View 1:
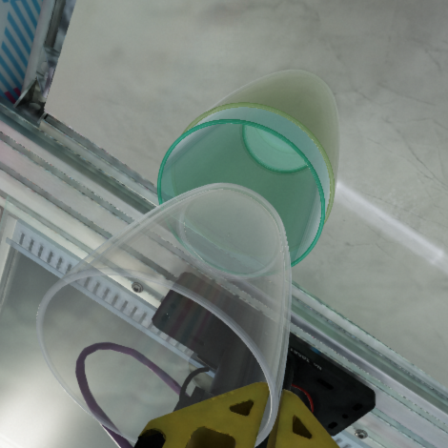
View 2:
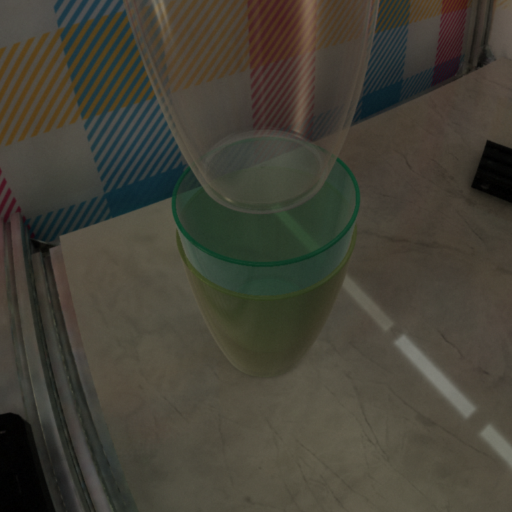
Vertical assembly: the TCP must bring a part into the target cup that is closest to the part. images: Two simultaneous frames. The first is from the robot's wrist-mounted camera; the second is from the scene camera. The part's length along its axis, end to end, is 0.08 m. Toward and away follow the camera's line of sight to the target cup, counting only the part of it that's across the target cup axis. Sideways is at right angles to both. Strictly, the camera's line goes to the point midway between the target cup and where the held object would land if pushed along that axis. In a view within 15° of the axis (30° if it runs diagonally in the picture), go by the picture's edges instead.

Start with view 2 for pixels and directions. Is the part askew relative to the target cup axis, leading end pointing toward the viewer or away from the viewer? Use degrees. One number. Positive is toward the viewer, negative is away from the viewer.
0
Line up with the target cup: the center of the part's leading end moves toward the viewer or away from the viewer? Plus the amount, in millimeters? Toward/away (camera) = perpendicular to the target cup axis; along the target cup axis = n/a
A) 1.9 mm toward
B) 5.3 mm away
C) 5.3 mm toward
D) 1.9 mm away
B
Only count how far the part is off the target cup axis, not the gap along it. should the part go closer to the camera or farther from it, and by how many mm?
farther from the camera, 5.3 mm
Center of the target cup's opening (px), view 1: x=236, y=205
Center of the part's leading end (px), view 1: x=230, y=233
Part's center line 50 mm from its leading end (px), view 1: x=187, y=309
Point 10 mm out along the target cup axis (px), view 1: x=229, y=215
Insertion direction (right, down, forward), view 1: [0.32, -0.52, 0.79]
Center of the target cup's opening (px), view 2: x=265, y=190
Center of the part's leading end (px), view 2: x=263, y=169
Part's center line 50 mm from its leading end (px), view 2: x=256, y=41
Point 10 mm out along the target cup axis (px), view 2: x=265, y=171
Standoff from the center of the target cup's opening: 15.5 mm
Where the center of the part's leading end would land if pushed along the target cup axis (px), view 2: x=264, y=199
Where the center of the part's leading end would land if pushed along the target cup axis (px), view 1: x=240, y=215
